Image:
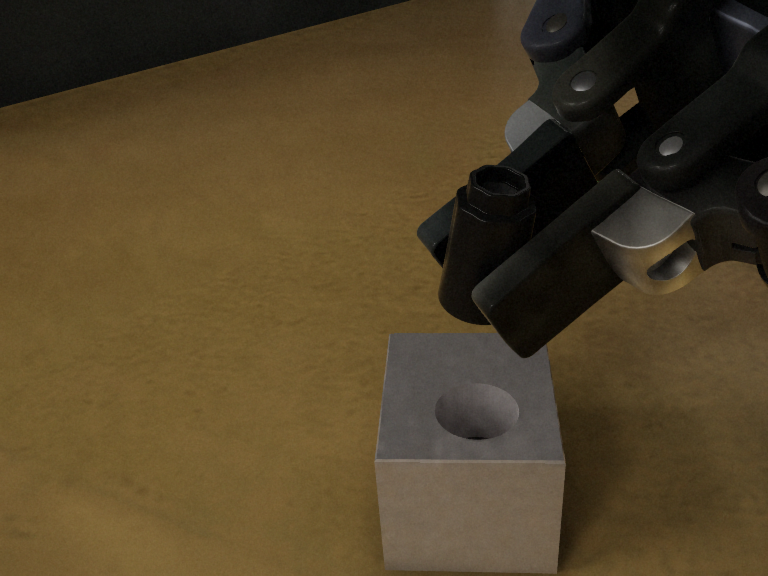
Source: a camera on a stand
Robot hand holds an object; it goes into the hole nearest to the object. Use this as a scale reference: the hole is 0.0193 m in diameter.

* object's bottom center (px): (478, 298)
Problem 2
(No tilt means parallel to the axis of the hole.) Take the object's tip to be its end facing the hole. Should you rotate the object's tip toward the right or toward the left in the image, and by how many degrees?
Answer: Toward the right, 8°
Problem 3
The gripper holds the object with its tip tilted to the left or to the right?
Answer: The tip is tilted to the left.
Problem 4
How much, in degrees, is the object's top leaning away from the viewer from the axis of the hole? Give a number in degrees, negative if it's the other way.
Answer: -6
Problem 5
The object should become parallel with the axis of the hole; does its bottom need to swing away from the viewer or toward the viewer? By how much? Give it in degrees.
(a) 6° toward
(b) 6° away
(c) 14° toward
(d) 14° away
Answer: a
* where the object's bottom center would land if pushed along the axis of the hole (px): (478, 411)
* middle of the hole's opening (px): (476, 410)
